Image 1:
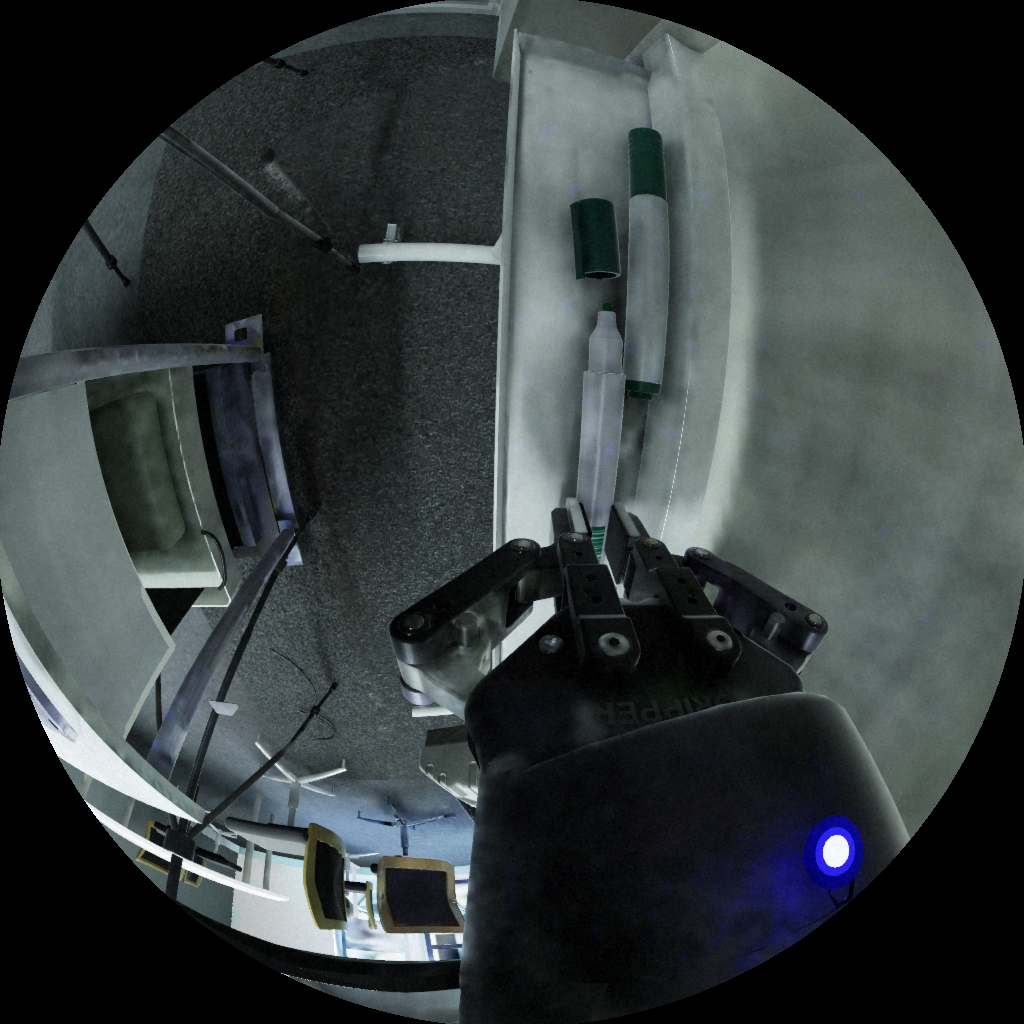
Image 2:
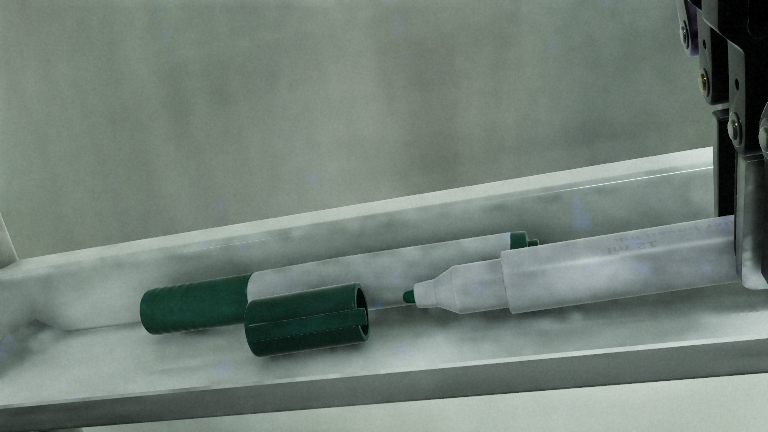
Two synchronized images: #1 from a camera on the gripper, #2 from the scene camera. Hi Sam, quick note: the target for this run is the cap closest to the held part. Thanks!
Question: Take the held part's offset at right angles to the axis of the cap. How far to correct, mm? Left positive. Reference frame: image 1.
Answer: 2 mm
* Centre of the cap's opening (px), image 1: (599, 275)
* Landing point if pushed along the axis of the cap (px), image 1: (605, 275)
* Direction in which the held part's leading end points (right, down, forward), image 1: [0.01, -0.92, -0.39]

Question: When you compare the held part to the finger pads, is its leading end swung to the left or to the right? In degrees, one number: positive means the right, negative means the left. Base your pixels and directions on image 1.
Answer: -1

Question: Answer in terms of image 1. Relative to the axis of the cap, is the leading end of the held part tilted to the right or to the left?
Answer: Right

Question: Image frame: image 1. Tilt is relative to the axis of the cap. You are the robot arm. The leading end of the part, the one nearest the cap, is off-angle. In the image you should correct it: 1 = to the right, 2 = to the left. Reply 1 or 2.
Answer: 2
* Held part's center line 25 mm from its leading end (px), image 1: (605, 361)
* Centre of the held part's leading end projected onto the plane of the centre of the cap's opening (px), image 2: (362, 304)
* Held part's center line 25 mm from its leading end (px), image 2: (488, 285)

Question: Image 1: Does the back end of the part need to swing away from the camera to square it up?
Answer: Yes

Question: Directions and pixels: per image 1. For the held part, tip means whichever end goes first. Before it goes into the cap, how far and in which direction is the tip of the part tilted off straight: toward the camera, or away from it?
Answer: 4° away from the camera
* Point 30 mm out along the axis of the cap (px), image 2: (464, 295)
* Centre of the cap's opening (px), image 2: (362, 311)
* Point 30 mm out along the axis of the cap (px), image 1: (603, 344)

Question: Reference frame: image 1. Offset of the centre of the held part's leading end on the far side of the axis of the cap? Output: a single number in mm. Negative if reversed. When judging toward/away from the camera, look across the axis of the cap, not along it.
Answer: 0
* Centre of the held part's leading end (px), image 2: (403, 298)
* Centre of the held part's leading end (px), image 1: (607, 303)

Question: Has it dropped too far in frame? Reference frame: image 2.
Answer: No
